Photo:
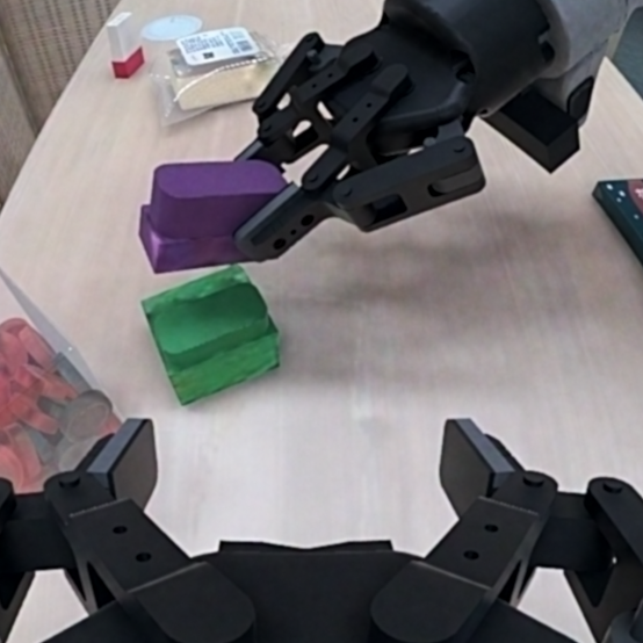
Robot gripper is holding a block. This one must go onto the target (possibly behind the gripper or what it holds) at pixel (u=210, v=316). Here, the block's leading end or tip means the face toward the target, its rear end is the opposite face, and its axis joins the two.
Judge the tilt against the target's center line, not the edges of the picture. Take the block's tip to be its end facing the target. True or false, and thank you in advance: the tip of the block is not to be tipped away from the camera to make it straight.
False

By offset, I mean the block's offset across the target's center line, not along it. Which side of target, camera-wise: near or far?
Far.

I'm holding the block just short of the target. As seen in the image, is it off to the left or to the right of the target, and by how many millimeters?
To the right, 6 mm

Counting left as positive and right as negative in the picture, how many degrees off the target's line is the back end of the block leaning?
-17°

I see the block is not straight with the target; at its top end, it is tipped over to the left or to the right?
It is tipped to the right.

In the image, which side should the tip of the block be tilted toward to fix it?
Right
